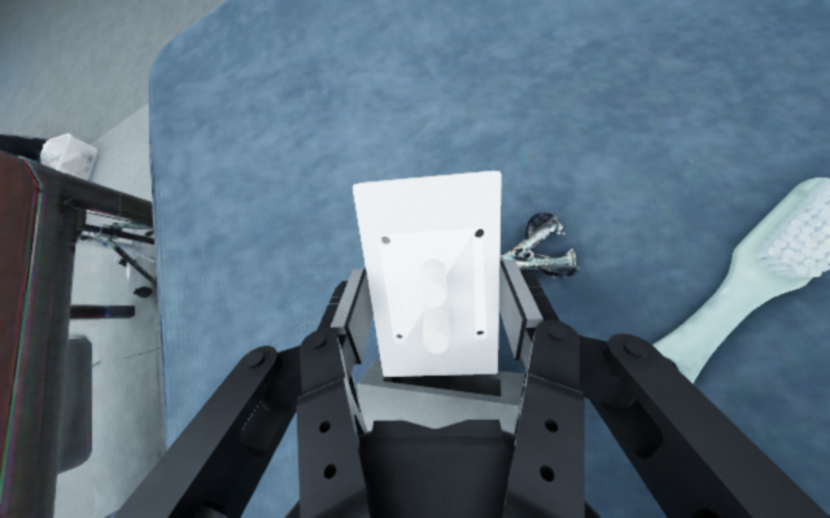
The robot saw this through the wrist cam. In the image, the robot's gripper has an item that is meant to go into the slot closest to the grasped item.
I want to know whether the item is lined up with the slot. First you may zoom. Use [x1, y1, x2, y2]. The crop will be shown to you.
[230, 110, 590, 470]
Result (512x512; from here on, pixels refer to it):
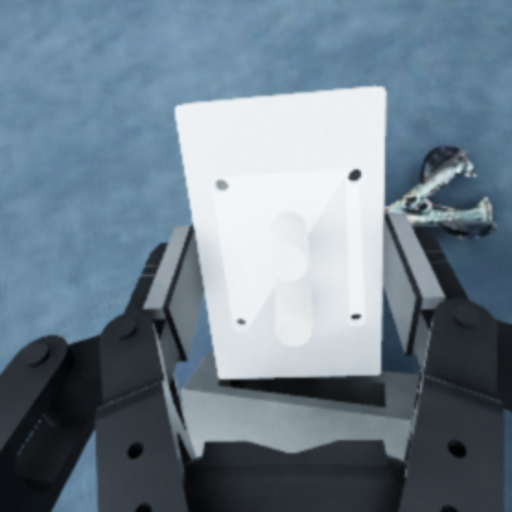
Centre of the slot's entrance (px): (298, 384)
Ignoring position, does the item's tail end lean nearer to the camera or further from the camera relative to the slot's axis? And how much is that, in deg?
Nearer, 6°
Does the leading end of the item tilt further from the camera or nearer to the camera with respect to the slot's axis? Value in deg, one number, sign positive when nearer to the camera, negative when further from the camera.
-6
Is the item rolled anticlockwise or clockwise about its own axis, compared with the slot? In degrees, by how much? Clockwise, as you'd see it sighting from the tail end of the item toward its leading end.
Anticlockwise, 12°
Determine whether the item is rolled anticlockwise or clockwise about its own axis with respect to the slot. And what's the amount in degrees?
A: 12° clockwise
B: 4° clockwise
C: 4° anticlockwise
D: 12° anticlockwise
D
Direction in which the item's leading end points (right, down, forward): [0.09, 0.94, 0.33]
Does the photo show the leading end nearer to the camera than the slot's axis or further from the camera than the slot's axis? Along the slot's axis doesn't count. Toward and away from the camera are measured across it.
Further
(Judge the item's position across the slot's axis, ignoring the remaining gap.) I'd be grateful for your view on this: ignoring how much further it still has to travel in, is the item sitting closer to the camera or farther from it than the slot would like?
farther
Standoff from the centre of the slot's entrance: 4.3 mm
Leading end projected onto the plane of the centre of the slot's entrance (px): (298, 377)
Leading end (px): (297, 367)
